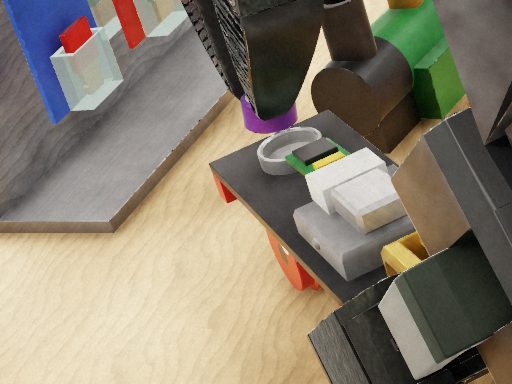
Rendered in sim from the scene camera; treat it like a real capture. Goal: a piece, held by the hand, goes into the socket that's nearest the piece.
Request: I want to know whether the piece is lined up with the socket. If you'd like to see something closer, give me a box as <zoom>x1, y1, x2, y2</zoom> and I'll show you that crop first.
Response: <zoom>230, 90, 360, 220</zoom>
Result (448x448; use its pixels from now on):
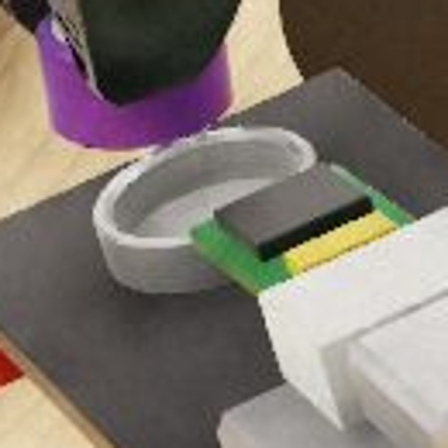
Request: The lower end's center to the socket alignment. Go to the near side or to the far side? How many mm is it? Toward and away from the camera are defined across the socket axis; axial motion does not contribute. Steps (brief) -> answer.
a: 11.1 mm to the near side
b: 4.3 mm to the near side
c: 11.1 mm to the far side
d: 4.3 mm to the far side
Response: Lower end at [141, 111], socket at [203, 184]
Gap along the axis ≈ 14.8 mm
Pushed straight in, it lands at [184, 242]
Its miss has a component of 49.3 px to the near side
Scale that way ≈ 4.46 px/mm
Offset = 49.3 / 4.46 = 11.1 mm
=> c
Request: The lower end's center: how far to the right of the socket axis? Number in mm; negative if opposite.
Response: -3.5
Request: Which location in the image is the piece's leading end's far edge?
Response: [130, 74]
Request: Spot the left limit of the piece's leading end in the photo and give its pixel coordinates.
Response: [50, 128]
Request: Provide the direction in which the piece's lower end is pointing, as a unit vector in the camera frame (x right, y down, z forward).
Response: [0.14, 0.88, 0.46]
